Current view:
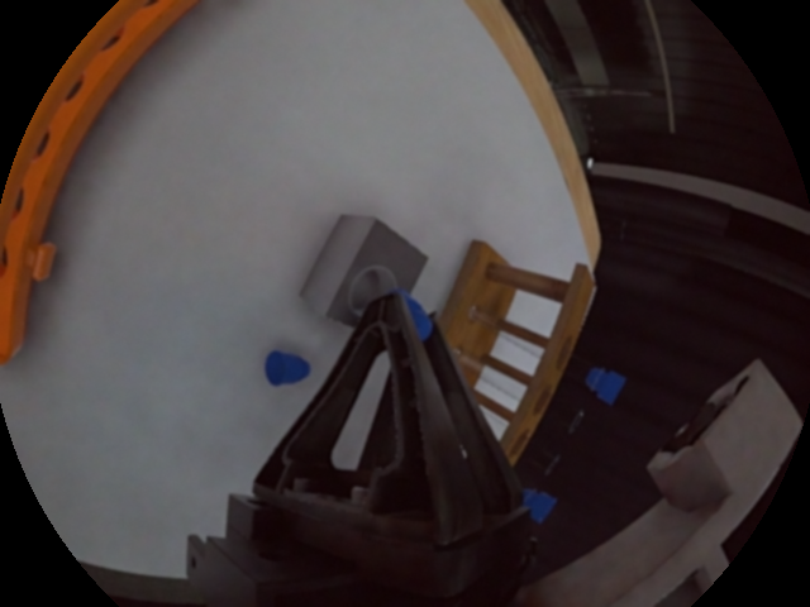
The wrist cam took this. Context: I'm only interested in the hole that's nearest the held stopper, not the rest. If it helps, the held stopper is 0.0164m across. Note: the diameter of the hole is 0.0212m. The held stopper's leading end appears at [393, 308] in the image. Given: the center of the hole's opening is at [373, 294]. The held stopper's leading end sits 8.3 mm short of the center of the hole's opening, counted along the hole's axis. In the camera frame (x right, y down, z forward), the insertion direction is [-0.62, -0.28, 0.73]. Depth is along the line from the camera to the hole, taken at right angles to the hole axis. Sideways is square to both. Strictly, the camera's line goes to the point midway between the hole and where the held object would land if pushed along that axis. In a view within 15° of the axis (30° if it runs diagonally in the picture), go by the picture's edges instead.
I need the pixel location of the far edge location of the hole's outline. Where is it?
[391, 303]
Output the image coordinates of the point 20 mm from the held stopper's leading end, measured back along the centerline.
[423, 332]
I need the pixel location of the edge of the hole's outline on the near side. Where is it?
[354, 284]
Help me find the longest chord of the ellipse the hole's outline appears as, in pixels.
52 px
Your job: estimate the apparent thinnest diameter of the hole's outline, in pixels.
42 px
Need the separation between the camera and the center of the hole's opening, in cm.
11.6 cm
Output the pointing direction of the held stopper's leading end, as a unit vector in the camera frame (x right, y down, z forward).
[-0.54, -0.40, 0.74]
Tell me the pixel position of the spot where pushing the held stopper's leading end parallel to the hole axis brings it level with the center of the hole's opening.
[381, 302]
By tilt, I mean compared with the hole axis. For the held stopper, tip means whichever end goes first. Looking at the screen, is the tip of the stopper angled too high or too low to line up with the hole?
Too high
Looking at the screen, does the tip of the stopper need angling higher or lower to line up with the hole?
Lower
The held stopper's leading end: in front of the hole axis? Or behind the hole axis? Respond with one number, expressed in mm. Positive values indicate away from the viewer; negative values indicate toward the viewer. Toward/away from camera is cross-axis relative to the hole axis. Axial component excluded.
+5.6
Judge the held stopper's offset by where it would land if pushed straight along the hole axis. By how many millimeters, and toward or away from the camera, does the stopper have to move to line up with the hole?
5.6 mm toward the camera.
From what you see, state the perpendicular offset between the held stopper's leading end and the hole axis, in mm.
5.8 mm
